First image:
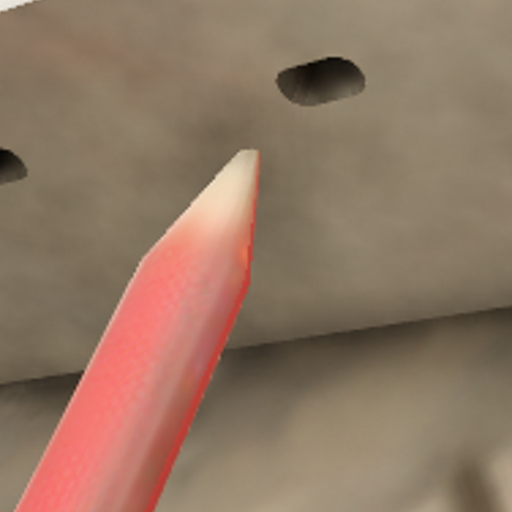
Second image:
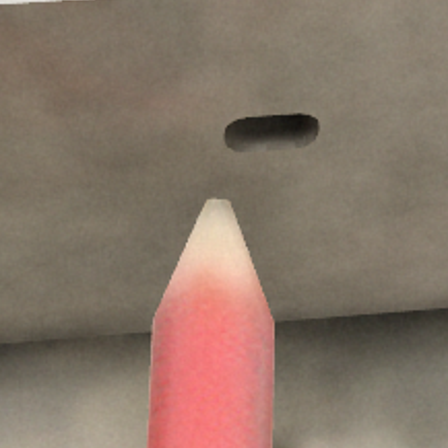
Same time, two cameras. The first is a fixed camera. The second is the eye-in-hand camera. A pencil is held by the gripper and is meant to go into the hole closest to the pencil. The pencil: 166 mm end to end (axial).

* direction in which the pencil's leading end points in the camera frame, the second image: [0.02, -0.95, 0.31]
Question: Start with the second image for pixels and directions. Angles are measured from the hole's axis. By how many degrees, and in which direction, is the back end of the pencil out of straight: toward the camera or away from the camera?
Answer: 2°, away from the camera
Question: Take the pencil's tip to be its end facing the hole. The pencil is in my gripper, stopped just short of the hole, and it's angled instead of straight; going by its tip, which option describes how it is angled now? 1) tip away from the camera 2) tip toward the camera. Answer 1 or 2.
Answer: 2
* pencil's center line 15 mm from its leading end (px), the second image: (213, 325)
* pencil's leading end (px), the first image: (250, 153)
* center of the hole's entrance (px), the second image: (271, 133)
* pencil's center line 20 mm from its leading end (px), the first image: (172, 321)
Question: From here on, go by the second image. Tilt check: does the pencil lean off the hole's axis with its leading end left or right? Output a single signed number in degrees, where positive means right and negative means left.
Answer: +8
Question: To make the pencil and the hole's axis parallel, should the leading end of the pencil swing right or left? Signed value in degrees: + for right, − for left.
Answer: -8
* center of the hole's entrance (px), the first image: (320, 82)
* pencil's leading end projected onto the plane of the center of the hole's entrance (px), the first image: (272, 97)
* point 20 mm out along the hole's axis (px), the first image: (268, 227)
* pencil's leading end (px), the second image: (217, 202)
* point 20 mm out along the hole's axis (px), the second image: (293, 286)
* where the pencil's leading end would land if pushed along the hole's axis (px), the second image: (210, 139)
